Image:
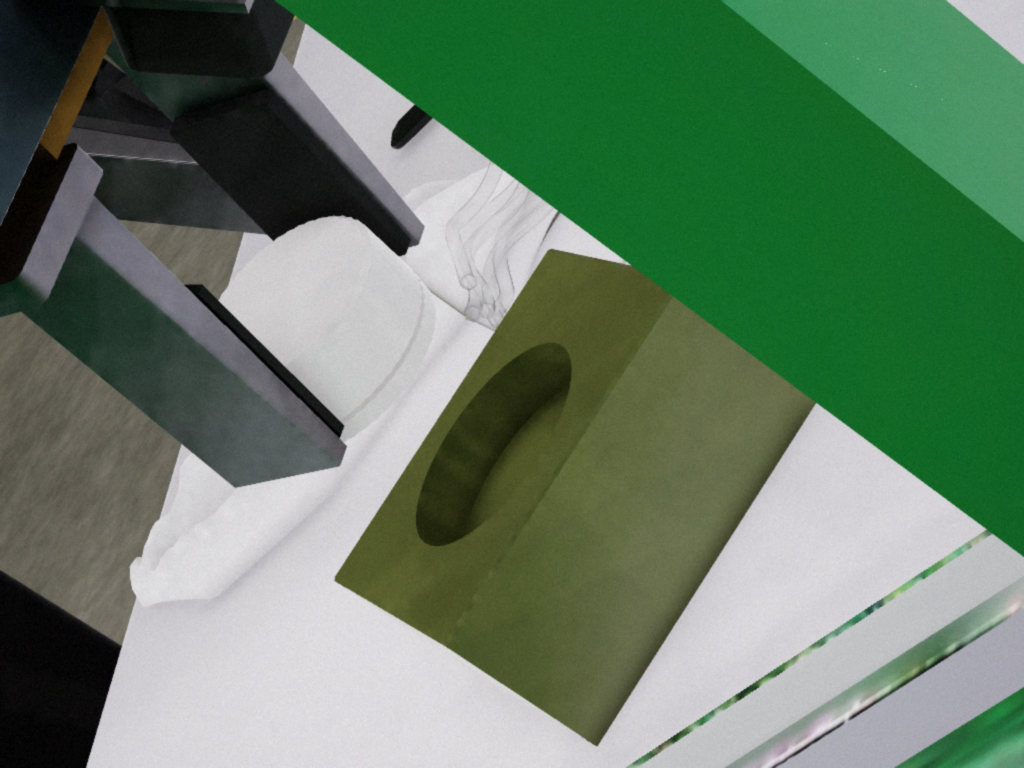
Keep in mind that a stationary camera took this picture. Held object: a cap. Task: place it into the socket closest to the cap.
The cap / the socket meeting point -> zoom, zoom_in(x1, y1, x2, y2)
zoom_in(120, 110, 630, 620)
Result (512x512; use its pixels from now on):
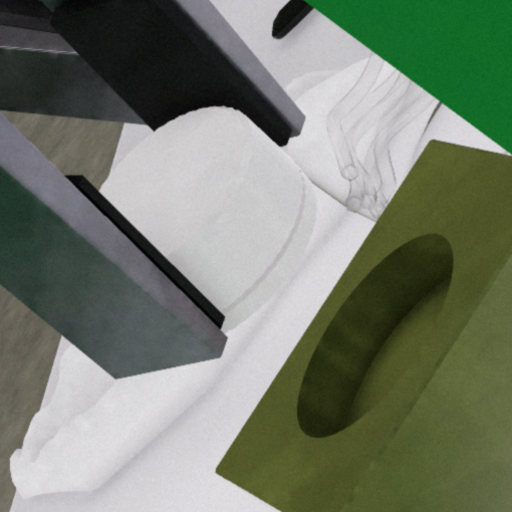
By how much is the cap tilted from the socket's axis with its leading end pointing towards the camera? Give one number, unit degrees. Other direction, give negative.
-12
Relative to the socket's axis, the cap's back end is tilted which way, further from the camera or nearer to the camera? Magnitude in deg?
12° nearer
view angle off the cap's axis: 60°
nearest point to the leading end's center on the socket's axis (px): [238, 240]
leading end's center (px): [230, 256]
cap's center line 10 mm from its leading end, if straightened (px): [184, 225]
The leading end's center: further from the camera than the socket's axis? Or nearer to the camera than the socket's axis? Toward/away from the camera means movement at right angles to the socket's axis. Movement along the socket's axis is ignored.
nearer
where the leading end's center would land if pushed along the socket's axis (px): [366, 351]
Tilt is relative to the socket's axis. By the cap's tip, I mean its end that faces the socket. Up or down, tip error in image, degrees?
Down 7°
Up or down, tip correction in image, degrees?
Up 7°
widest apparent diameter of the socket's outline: 241 px
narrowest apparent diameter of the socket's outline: 89 px
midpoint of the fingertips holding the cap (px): [208, 242]
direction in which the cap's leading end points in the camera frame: [0.60, 0.59, 0.54]
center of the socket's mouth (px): [373, 334]
